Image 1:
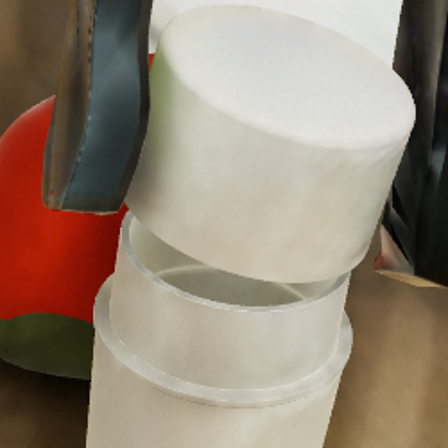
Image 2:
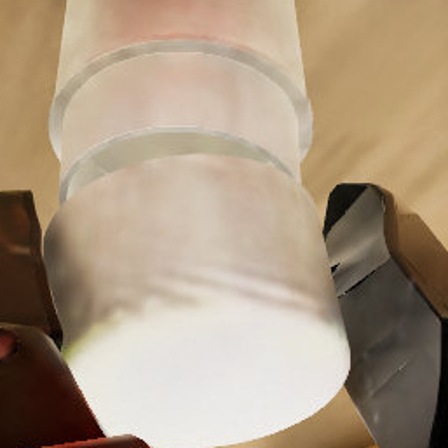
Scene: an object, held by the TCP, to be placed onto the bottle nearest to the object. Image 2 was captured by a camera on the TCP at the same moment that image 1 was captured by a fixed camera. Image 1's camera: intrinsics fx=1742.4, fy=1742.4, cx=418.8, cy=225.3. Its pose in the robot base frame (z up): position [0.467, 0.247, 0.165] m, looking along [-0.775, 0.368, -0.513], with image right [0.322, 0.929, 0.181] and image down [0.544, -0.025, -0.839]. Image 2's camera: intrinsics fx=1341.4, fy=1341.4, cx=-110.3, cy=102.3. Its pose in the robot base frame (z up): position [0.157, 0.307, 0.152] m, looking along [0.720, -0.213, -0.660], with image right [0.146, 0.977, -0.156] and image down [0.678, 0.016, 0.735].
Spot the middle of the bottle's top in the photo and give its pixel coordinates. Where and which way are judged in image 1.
[238, 240]
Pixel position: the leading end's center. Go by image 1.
[244, 203]
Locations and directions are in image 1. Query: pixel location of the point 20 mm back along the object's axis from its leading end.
[292, 66]
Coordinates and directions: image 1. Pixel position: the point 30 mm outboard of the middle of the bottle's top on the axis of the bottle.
[270, 26]
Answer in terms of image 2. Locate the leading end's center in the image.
[178, 239]
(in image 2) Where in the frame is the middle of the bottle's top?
[177, 206]
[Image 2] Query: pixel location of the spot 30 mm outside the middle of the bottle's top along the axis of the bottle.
[173, 423]
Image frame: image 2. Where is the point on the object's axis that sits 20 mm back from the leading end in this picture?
[204, 387]
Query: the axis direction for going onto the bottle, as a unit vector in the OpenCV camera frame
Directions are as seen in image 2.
[0.16, -0.73, 0.66]
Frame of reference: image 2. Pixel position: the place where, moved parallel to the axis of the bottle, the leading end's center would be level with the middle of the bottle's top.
[179, 205]
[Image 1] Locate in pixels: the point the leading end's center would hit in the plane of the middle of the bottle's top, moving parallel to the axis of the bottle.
[239, 239]
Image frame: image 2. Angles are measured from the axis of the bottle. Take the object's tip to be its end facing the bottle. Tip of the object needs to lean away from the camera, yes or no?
Yes
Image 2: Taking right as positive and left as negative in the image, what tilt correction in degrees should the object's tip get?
9°
